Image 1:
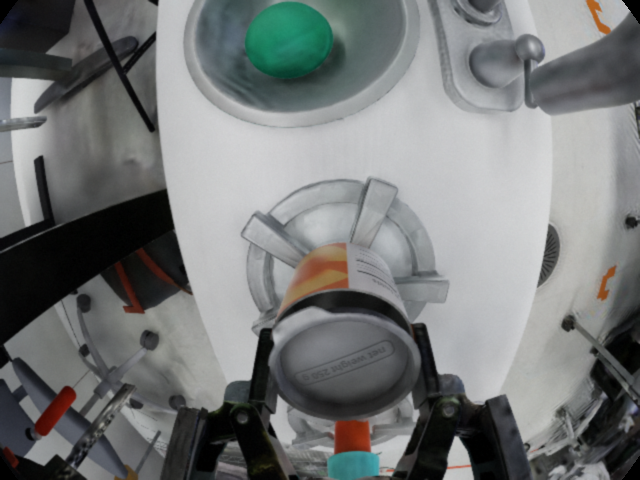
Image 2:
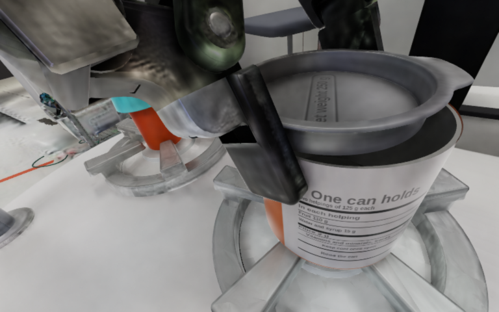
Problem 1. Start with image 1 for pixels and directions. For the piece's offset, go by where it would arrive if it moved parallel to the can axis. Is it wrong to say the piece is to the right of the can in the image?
No
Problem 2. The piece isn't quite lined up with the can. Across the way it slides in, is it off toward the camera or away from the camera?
away
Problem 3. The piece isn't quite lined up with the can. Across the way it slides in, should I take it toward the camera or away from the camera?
toward
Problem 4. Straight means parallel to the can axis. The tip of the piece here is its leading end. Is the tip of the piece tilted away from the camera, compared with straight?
Yes
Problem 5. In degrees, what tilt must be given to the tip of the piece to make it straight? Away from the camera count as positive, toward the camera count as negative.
-2°
